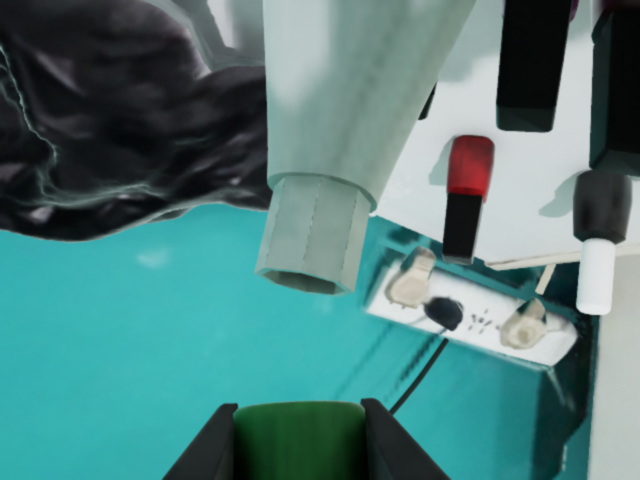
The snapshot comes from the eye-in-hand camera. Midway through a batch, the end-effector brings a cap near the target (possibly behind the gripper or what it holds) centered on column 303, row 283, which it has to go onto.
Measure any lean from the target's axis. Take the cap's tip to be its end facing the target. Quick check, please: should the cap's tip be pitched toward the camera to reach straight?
Yes
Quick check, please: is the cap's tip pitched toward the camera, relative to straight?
No
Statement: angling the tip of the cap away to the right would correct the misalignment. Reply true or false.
true
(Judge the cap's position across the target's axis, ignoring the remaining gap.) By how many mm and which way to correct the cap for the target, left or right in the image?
3.6 mm left
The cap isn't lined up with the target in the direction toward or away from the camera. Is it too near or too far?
Too far
